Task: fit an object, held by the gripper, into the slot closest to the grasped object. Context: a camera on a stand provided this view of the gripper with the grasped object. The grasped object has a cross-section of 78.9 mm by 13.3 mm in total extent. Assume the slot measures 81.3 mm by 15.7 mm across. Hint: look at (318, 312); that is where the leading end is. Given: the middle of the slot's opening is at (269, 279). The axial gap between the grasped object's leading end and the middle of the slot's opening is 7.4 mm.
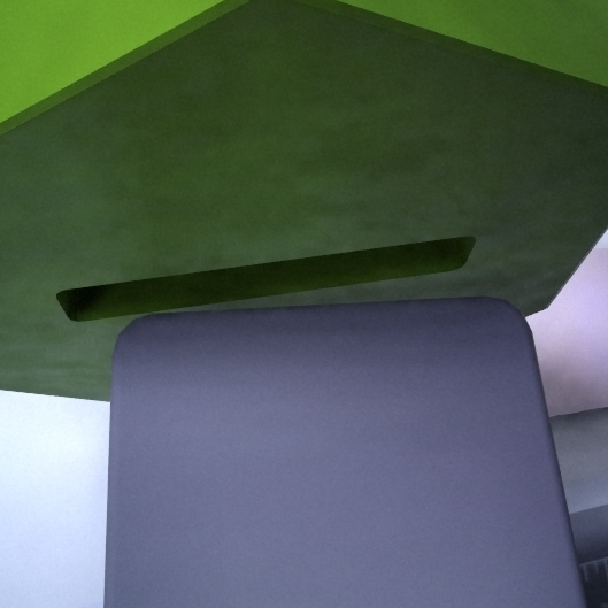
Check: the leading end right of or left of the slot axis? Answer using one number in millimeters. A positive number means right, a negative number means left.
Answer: 8.3
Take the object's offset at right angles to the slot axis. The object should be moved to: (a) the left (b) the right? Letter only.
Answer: a
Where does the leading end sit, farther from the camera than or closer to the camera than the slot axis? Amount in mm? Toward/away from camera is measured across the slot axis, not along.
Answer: farther, 2.9 mm
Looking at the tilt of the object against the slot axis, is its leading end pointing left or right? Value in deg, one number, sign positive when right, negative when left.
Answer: 5
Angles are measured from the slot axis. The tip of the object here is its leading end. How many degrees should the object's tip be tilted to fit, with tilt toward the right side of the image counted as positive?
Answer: -5°
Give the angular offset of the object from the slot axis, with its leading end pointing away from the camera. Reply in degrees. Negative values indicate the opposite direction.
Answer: -1
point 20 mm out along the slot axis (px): (285, 376)
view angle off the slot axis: 66°
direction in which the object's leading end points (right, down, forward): [-0.05, -0.90, 0.44]
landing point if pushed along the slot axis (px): (311, 278)
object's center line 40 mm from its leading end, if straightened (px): (357, 523)
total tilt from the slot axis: 6°
